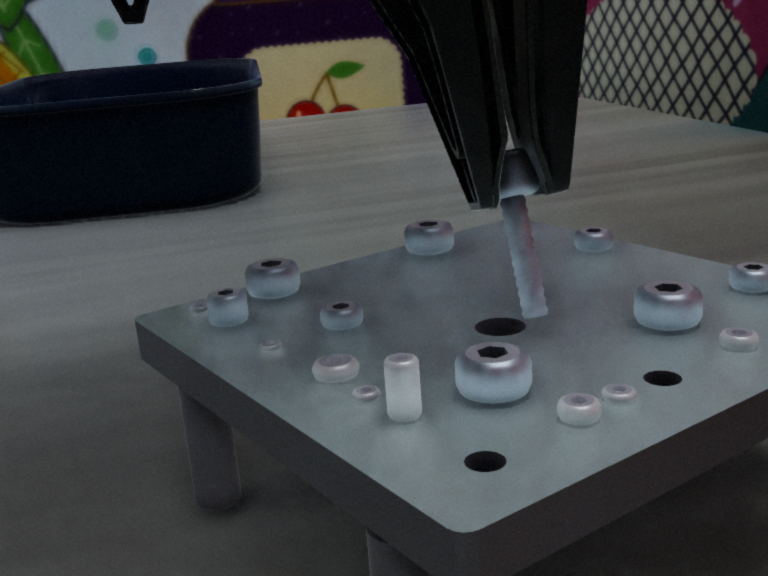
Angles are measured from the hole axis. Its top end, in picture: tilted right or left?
left
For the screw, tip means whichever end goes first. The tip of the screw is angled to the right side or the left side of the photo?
It is angled to the right side.
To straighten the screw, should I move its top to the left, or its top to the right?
Top to the right
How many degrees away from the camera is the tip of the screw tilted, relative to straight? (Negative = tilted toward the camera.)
-17°
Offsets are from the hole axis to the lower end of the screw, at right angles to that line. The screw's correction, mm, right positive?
-6.8 mm
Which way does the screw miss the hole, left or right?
right
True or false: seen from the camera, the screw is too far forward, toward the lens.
True
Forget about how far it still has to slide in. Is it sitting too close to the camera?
Yes
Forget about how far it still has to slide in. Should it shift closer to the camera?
No
